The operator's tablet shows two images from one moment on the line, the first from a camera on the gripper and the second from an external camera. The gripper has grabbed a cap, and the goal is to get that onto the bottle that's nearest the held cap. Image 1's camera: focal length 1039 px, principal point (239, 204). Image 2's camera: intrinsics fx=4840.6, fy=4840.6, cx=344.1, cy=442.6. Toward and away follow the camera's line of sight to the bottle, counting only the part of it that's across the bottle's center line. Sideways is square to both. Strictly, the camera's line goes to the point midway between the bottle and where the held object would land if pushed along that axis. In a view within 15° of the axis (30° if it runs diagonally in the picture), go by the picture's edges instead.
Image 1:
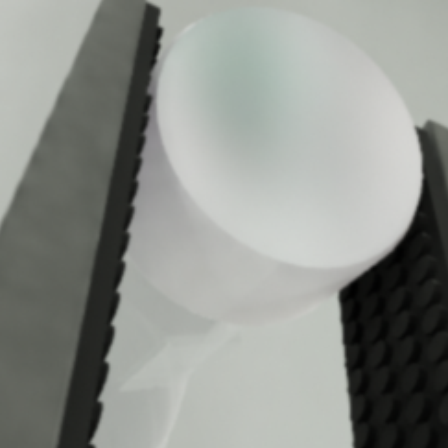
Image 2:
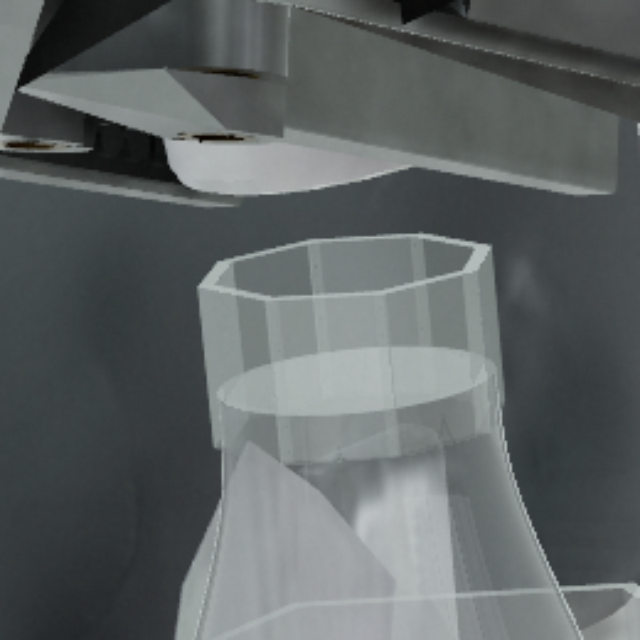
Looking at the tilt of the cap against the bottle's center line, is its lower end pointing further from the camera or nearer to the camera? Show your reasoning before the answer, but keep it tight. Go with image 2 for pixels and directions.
Lower end at (350, 145)
10 mm back along its center line: (327, 41)
If it were straight, that would be at (341, 38)
The difference has a component of 0.8 px nearer to the camera
At about 1.73 px/mm, that's 0.8 / 1.73 = 0.5 mm
Its rear end leans asin(0.5 / 10) = 3° that way, so its lower end points further from the camera
=> Further
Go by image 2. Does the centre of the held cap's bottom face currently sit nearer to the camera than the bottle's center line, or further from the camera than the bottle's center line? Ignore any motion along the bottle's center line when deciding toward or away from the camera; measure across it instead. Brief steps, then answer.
Image 2: lower end at (350, 145), bottle at (343, 265)
Image 1: lower end at (228, 203), bottle at (181, 251)
Let g be the gap along the axis, d the offset away from image 2's camera, and s the offset to the right in image 2
s ≈ 1.5 mm
In image 2 it looks 10.9 mm out along the axis: 0.98 g + 0.2 d = 10.9
In image 1 it looks 0.0 mm across the axis (right is positive): -0.89 d + 0.47 s = 0.0
Solving: g = 11.0 mm, d = 0.8 mm
=> Further
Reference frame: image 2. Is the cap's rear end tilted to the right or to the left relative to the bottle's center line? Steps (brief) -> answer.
Lower end at (350, 145)
10 mm back along its center line: (327, 41)
If it were straight, that would be at (341, 38)
The difference has a component of 13.9 px to the left
At about 10.92 px/mm, that's 13.9 / 10.92 = 1.3 mm
Its rear end leans asin(1.3 / 10) = 7° that way, so its lower end points to the right
=> Left
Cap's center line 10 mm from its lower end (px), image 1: (263, 166)
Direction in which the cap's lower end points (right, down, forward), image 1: [-0.41, 0.42, 0.81]
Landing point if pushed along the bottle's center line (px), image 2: (359, 262)
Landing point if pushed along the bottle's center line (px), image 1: (188, 244)
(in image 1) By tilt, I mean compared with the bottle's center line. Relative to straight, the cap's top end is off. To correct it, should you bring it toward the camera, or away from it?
away
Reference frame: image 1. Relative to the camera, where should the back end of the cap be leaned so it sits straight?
Away from the camera
